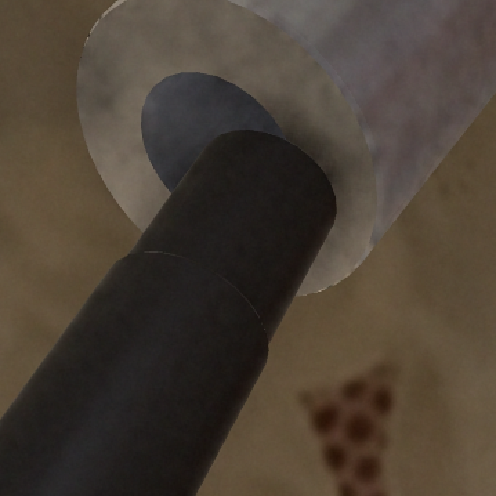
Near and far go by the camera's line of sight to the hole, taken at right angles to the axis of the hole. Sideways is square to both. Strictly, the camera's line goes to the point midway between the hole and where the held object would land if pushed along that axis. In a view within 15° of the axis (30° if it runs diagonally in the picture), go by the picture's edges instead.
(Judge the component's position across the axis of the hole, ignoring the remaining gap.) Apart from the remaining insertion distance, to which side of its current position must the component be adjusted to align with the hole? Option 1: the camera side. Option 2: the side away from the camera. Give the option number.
2
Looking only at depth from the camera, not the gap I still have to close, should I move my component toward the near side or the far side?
Toward the far side.
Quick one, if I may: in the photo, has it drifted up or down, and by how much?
Down, 5 mm
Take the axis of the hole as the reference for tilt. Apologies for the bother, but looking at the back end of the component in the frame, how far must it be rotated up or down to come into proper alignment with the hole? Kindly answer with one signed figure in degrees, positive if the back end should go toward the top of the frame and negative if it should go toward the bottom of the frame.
+8°
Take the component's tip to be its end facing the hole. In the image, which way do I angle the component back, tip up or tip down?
Tip down
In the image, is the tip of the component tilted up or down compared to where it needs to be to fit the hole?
up
